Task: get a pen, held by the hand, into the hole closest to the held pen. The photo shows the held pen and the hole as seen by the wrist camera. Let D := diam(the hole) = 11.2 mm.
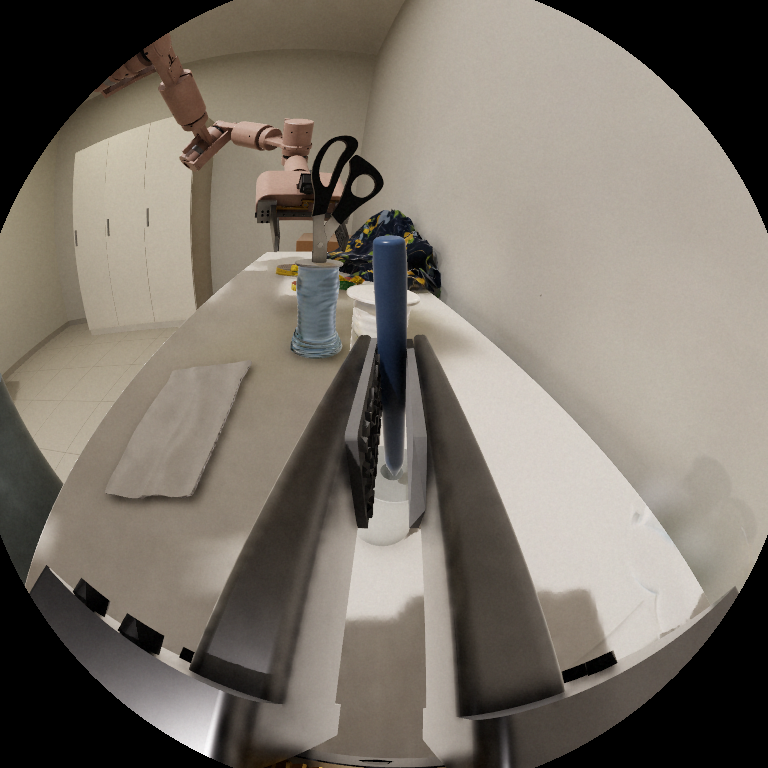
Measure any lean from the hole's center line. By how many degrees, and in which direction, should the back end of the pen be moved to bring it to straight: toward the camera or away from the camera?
10°, away from the camera
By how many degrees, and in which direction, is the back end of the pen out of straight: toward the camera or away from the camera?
10°, toward the camera
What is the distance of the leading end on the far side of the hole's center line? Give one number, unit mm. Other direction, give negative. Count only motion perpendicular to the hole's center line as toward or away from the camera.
-8.3
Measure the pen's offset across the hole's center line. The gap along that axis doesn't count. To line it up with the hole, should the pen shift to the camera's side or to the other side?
the other side
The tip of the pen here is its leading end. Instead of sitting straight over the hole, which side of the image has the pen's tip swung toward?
Right
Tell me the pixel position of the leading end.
(394, 475)
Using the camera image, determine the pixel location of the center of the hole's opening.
(391, 471)
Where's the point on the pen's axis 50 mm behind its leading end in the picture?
(393, 396)
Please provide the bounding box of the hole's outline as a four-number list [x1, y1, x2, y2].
[380, 462, 403, 480]
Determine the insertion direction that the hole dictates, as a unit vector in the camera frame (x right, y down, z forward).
[-0.12, 0.84, 0.53]
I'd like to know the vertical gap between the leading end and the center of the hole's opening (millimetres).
7.3 mm
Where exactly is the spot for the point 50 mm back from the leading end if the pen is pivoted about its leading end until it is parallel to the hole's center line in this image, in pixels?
(415, 383)
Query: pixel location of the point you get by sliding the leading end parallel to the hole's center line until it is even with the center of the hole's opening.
(392, 485)
